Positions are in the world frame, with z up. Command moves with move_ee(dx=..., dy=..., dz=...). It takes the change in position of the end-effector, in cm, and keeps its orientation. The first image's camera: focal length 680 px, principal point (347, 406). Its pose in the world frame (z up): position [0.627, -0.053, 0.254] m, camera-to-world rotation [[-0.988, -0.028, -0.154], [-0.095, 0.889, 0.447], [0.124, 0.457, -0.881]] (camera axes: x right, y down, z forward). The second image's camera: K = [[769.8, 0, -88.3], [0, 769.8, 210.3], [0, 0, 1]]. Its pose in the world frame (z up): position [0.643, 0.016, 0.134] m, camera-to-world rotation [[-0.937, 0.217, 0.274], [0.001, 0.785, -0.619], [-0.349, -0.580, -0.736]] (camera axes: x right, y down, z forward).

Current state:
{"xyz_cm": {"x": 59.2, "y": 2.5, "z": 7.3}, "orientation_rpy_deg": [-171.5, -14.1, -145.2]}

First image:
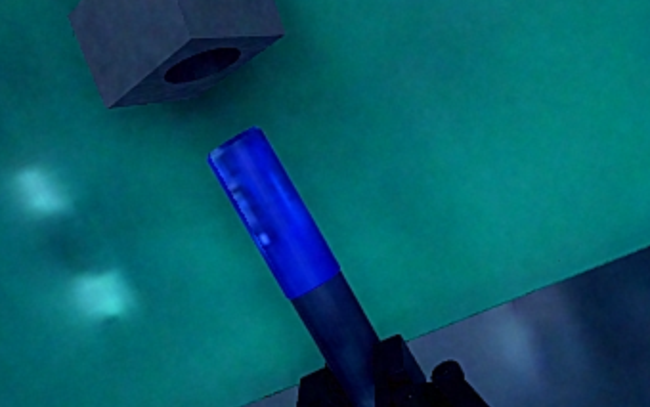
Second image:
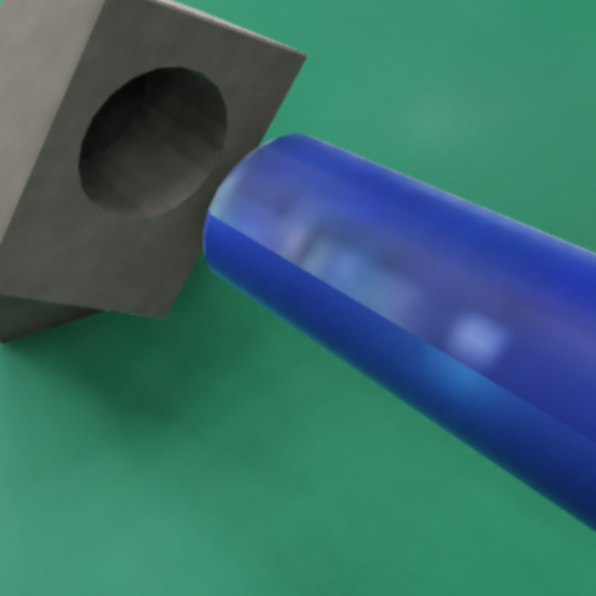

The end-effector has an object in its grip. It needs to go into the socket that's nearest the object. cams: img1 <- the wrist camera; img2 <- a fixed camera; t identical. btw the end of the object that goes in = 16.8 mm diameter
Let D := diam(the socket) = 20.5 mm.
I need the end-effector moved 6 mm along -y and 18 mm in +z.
move_ee(dx=0.0, dy=-0.6, dz=1.8)
